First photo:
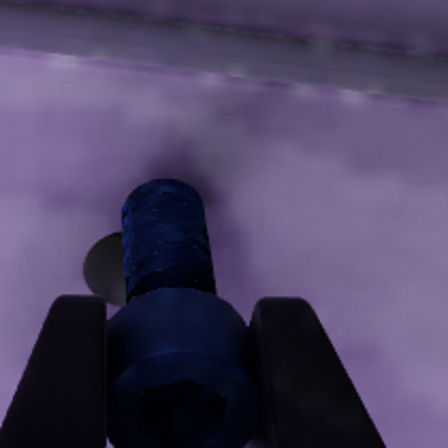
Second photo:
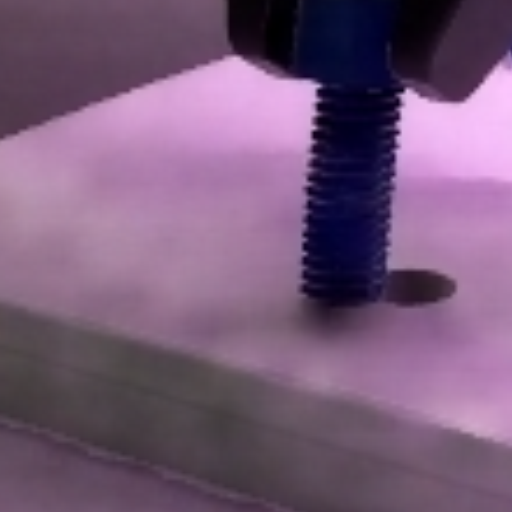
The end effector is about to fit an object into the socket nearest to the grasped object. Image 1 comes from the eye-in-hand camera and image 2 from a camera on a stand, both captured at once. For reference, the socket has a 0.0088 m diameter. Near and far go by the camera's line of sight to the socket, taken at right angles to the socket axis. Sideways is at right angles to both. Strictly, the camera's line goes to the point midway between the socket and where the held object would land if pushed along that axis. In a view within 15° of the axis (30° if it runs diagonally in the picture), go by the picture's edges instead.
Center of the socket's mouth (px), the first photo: (128, 269)
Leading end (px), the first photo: (162, 210)
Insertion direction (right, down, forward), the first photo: [-0.09, -0.42, 0.90]
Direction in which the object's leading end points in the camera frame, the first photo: [-0.08, -0.49, 0.87]
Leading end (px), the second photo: (342, 293)
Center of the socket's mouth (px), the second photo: (409, 285)
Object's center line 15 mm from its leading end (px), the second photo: (356, 134)
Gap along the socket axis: 1.7 mm
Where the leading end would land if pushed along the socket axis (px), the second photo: (342, 309)
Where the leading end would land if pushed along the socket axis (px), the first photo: (161, 202)

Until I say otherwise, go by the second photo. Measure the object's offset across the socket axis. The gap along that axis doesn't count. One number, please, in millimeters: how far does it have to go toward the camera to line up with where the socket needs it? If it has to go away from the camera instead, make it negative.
-5.7 mm

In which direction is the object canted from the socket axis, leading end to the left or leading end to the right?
Left

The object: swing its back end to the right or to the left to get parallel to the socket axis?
Left

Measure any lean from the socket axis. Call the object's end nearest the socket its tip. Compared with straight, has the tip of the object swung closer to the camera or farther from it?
closer

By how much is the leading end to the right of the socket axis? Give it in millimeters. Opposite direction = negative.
-6.4
